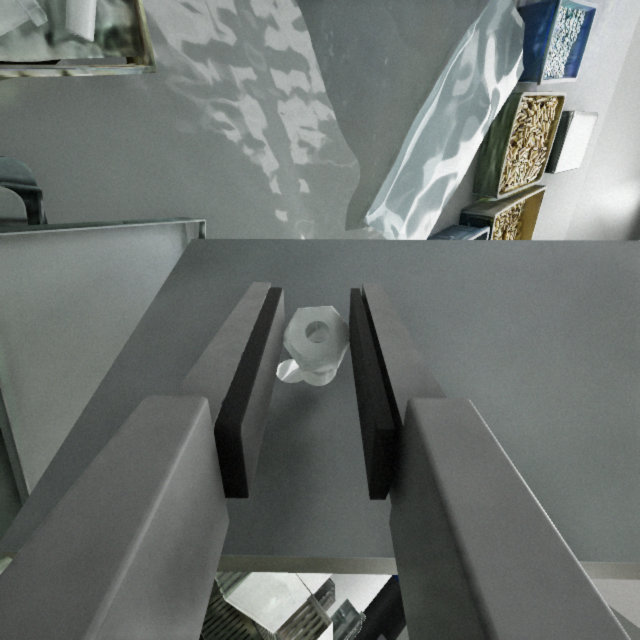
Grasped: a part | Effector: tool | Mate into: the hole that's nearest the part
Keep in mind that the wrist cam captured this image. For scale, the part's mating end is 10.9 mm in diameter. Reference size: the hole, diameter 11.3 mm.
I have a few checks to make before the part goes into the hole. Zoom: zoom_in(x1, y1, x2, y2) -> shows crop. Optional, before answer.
zoom_in(200, 220, 430, 450)
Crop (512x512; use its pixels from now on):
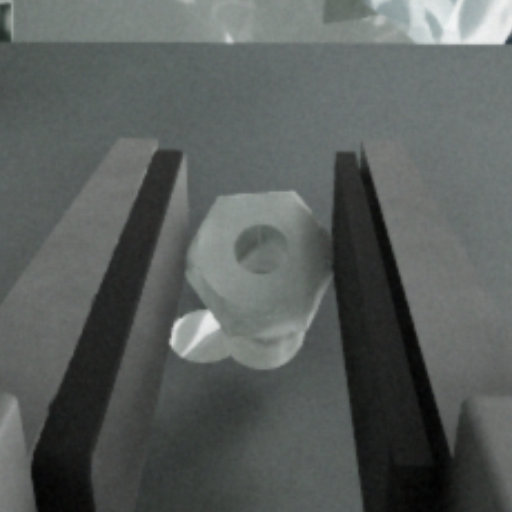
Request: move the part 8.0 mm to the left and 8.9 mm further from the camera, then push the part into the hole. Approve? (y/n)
No. Tilt the part's tail end 21.2 deg further from the camera, pivoting on its leading end. Then make that move, and guide it straight in.
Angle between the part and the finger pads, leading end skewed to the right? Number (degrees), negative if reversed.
0.0
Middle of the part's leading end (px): (263, 331)
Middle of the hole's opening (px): (206, 333)
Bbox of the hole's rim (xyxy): [168, 305, 244, 363]
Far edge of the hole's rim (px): (206, 305)
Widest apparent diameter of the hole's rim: 76 px
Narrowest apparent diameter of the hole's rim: 57 px
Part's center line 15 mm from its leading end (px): (262, 286)
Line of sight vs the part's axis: 19.9 deg
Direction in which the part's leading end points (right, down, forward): [0.00, 0.47, 0.88]
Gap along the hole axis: 10.0 mm
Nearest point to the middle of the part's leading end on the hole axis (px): (202, 286)
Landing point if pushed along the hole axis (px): (263, 377)
